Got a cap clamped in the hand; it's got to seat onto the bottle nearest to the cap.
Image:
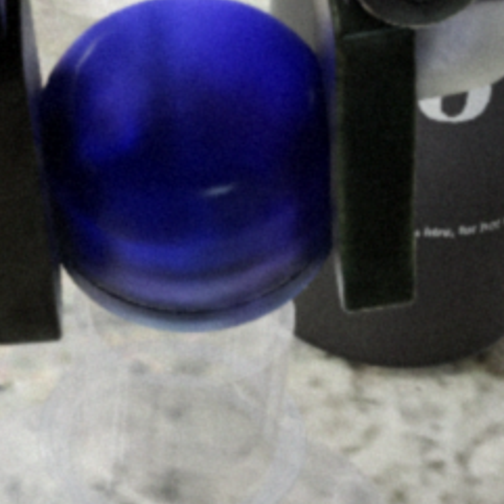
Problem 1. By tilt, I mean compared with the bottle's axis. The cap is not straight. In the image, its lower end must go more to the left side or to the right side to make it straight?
left

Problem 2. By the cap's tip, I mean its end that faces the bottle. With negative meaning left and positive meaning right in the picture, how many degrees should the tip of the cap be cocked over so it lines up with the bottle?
-5°

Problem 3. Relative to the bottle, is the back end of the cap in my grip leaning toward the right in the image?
No

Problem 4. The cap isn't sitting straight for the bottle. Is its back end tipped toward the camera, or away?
Toward

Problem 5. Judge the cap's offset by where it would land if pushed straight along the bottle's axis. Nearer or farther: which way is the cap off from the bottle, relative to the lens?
Nearer
